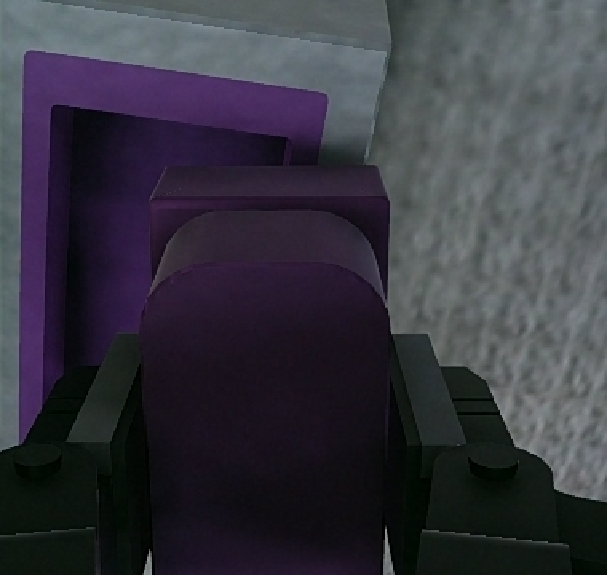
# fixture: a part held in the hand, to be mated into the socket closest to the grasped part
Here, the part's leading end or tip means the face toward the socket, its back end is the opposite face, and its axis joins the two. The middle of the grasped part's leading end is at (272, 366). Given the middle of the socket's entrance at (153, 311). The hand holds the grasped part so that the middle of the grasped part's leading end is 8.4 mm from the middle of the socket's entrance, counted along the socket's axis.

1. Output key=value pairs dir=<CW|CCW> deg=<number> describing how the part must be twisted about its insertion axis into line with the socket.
dir=CW deg=9
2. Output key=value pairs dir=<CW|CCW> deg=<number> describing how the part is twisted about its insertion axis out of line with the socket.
dir=CCW deg=9
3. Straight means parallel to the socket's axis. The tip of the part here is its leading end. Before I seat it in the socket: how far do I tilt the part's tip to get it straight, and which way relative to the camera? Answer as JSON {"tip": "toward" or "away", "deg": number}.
{"tip": "toward", "deg": 14}
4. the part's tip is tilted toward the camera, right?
no
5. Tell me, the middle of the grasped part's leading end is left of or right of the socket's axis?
Right
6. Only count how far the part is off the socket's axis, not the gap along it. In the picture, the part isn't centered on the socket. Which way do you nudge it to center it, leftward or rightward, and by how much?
Leftward, 19.3 mm
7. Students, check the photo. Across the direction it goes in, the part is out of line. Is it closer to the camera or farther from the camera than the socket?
Farther
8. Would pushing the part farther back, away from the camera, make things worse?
Yes
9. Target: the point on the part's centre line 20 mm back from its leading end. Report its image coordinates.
(270, 427)
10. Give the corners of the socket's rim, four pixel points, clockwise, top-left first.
(50, 103), (294, 138), (236, 477), (40, 452)
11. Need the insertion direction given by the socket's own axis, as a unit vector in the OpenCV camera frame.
[0.04, -0.56, 0.83]
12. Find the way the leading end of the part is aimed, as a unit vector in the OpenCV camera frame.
[0.02, -0.34, 0.94]
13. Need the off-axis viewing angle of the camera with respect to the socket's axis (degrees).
36
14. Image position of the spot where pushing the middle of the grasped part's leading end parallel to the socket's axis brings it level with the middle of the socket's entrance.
(274, 334)
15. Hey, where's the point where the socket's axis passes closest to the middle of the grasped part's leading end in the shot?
(146, 343)
